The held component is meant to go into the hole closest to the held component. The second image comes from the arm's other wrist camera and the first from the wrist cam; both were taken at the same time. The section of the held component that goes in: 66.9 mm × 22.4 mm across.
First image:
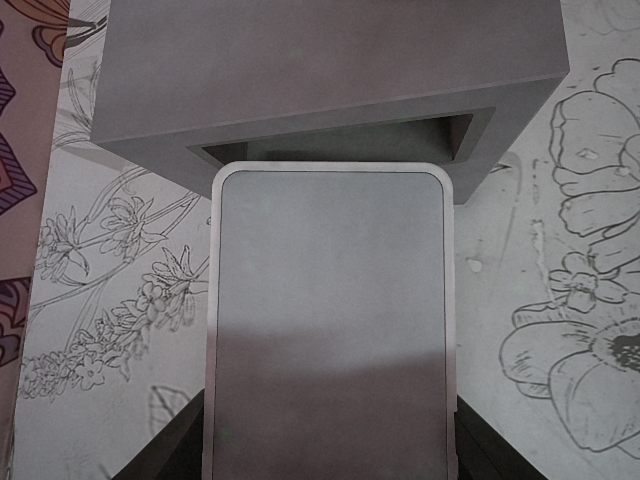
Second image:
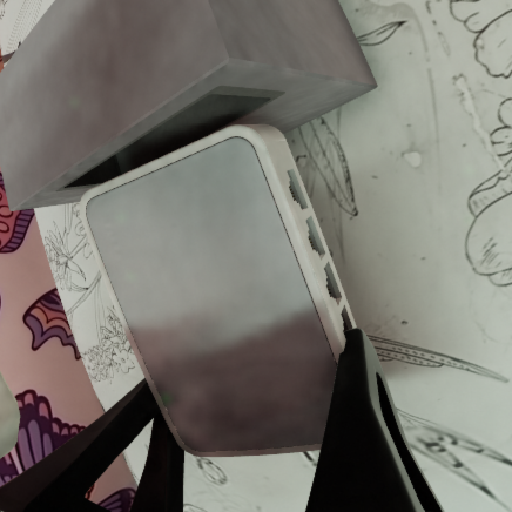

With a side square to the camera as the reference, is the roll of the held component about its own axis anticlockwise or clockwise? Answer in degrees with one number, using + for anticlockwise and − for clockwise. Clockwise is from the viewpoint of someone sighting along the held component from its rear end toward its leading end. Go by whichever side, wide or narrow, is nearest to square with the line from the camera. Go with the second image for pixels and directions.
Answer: 31

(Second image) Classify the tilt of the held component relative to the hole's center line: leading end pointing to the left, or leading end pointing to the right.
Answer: left

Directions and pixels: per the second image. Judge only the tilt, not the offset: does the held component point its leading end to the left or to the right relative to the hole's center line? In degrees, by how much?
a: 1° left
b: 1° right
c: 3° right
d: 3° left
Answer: d

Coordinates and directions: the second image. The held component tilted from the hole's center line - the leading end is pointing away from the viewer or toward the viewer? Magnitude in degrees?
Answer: toward, 5°

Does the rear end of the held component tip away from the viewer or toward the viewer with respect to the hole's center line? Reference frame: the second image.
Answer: away

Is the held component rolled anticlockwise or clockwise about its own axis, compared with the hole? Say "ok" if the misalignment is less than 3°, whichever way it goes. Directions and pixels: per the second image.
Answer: clockwise

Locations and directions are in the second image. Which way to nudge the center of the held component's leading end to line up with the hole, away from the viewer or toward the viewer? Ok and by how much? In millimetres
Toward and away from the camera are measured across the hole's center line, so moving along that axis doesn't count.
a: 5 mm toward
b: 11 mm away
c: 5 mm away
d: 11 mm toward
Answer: a

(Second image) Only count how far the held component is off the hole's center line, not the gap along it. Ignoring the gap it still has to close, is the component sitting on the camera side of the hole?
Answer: No

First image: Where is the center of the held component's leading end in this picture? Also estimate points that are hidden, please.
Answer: [331, 172]

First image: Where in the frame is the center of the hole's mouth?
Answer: [332, 155]

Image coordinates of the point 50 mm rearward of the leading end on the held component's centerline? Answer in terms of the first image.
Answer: [329, 334]

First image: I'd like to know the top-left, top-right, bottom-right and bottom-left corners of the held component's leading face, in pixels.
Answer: [223, 159], [441, 161], [416, 182], [244, 181]

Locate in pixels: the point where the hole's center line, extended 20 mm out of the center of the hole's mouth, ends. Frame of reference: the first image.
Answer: [331, 220]

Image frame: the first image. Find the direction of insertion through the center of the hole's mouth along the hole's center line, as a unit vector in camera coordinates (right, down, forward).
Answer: [0.01, -0.99, 0.17]

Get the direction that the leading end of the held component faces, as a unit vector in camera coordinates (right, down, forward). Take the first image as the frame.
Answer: [0.01, -1.00, 0.07]

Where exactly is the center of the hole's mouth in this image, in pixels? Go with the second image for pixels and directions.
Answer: [156, 148]

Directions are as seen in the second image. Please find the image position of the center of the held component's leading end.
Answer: [169, 158]

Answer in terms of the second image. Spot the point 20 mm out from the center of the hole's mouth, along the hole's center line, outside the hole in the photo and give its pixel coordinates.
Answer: [176, 213]

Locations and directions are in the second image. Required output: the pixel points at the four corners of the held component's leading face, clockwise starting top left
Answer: [78, 193], [241, 119], [268, 120], [119, 185]

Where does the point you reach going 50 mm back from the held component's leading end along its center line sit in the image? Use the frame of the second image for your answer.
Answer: [227, 310]

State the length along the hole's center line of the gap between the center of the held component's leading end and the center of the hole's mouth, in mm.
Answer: 3 mm

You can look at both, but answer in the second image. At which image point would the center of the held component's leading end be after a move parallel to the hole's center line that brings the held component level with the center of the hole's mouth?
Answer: [166, 149]

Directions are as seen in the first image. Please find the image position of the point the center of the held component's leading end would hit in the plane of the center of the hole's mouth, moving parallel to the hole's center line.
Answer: [331, 163]

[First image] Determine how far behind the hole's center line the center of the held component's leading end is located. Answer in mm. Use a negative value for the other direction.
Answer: 6
